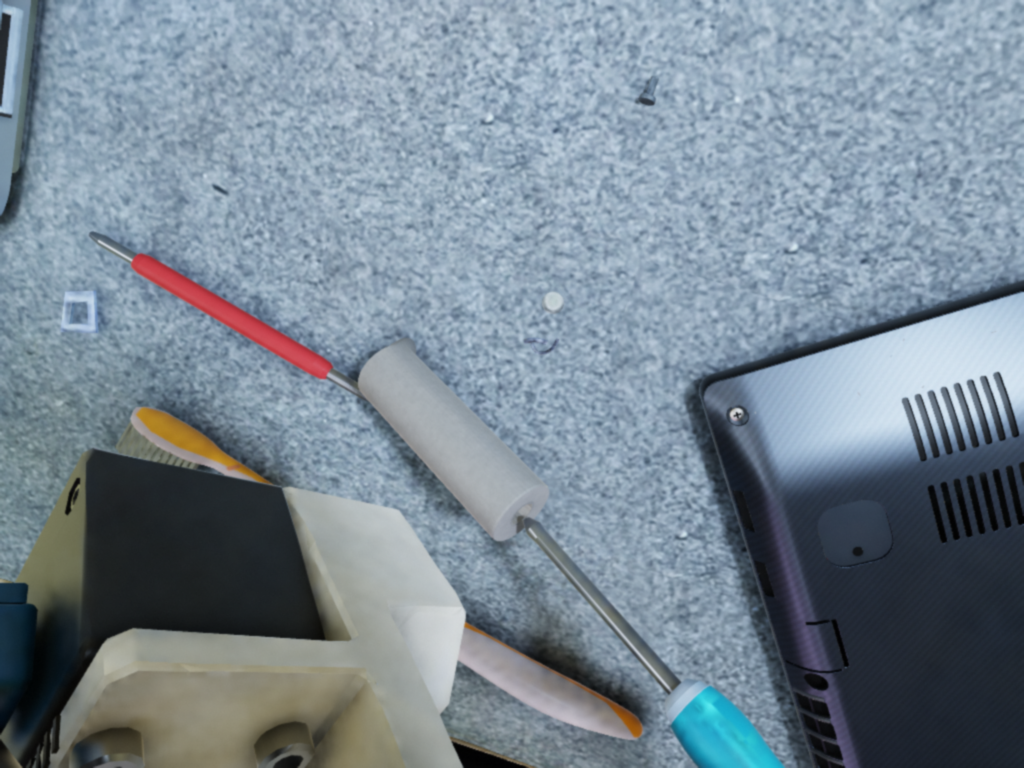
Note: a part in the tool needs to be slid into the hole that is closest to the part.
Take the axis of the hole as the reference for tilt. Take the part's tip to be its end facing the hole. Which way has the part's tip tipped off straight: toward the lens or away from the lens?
Away from the lens, by 5°.

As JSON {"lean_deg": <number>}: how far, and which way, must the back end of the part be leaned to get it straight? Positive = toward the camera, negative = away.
{"lean_deg": -5}

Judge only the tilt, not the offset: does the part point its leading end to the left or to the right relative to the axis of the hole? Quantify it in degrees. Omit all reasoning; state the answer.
Right, 1 deg
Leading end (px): (526, 520)
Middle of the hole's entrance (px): (522, 513)
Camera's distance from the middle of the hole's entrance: 17.6 cm
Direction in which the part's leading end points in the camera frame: [-0.61, -0.57, 0.55]
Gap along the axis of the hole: 2.1 mm
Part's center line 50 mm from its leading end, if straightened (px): (679, 681)
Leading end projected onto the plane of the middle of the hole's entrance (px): (520, 514)
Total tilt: 5 deg
